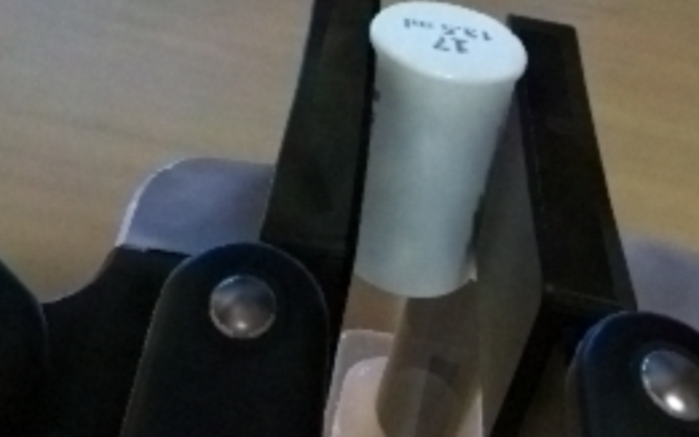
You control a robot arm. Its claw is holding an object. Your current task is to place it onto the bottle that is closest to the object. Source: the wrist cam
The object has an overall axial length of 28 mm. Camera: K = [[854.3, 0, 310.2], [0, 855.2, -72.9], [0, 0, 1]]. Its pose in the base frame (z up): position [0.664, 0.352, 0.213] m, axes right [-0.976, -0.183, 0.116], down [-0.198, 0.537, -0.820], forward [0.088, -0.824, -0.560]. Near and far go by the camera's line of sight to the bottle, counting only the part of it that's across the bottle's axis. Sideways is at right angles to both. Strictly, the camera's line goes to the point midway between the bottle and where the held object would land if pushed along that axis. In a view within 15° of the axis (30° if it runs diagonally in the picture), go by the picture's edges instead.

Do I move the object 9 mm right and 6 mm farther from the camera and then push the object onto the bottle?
Not yet. Tilt the object's tail end 3.6° right and 12.2° closer to the camera, pivoting on its lower end. Then make that move, and push it straight on.
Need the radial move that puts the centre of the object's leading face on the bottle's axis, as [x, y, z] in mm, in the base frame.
[-9.7, -4.2, 0.0]
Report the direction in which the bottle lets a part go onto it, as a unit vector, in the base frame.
[0.00, 0.00, -1.00]
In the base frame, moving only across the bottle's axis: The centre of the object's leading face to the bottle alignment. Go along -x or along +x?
-x
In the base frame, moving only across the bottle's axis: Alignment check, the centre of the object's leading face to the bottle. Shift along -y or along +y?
-y
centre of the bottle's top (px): (454, 315)
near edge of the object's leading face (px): (382, 291)
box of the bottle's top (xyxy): [405, 270, 504, 365]
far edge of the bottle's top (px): (466, 275)
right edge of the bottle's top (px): (504, 337)
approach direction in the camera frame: [-0.12, 0.82, 0.56]
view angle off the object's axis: 50.1°
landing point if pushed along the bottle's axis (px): (378, 328)
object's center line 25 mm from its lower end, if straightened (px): (447, 88)
